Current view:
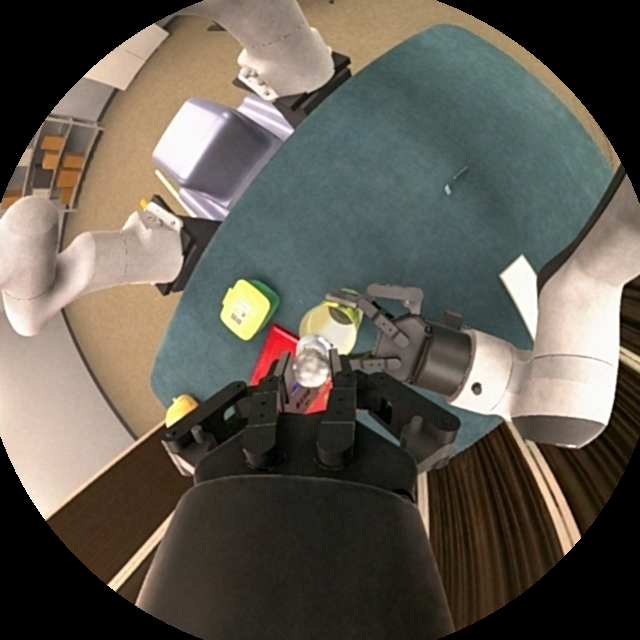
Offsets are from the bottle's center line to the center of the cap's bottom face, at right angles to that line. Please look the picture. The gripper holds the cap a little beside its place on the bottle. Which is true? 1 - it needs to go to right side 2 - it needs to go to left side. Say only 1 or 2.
2
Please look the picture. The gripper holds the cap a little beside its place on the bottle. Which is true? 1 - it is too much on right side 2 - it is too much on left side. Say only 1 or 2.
1
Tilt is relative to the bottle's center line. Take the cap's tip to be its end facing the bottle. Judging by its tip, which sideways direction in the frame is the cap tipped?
Left
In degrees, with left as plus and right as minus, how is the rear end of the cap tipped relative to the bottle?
-15.1°
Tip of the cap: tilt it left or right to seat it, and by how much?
Right by 15.1°
